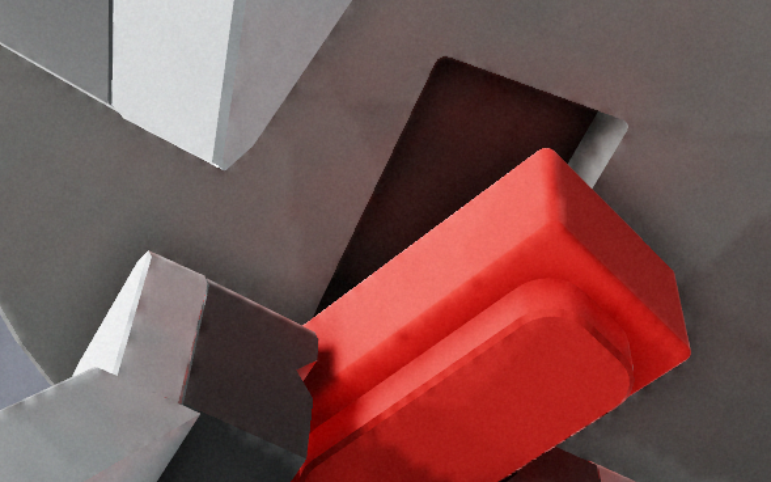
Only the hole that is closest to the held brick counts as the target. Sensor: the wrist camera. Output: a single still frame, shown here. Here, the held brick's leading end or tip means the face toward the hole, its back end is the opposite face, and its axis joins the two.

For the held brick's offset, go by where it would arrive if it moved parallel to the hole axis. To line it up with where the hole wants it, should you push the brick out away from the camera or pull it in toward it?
Pull in
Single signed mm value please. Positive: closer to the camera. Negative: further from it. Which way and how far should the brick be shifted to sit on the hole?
0.6
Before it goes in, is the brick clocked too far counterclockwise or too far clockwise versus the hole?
clockwise
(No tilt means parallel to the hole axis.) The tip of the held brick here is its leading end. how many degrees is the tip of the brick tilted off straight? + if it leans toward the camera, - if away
-5°
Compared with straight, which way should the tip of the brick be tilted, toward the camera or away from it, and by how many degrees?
Toward the camera, 5°
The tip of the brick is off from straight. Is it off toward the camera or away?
away
